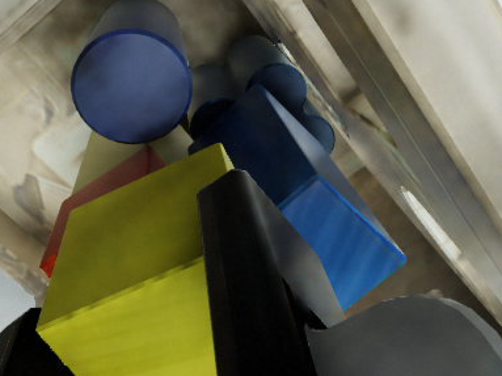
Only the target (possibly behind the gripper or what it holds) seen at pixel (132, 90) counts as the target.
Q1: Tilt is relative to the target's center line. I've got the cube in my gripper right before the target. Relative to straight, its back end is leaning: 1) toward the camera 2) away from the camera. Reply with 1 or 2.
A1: 2

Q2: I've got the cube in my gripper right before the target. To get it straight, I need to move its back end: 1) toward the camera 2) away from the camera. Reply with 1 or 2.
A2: 1

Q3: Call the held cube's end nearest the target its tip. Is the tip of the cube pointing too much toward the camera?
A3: Yes

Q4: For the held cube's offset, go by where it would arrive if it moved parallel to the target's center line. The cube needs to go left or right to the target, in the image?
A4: Left

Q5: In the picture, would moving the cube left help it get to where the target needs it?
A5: Yes

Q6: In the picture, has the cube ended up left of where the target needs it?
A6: No

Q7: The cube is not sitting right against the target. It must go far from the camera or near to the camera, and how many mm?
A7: Near to the camera, by 16 mm.

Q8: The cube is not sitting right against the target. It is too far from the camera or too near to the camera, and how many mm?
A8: Too far from the camera, by 16 mm.

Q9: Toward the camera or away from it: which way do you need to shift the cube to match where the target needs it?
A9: Toward

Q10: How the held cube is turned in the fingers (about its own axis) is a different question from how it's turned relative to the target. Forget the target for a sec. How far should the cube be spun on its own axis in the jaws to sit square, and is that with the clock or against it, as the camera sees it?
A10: 12 degrees against the clock

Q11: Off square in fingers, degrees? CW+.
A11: +12°
